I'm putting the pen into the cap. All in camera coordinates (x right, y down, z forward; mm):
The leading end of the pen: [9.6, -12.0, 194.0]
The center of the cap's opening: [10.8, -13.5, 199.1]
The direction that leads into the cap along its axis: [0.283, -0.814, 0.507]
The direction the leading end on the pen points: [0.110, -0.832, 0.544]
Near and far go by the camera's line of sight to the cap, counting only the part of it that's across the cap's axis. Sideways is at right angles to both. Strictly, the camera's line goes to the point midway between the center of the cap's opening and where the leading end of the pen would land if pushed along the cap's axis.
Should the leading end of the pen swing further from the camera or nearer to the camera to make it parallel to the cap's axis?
Nearer
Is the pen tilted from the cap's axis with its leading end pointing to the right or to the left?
Left
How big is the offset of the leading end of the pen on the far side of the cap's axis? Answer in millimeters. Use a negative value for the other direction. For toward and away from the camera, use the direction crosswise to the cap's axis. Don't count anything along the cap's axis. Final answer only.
-3
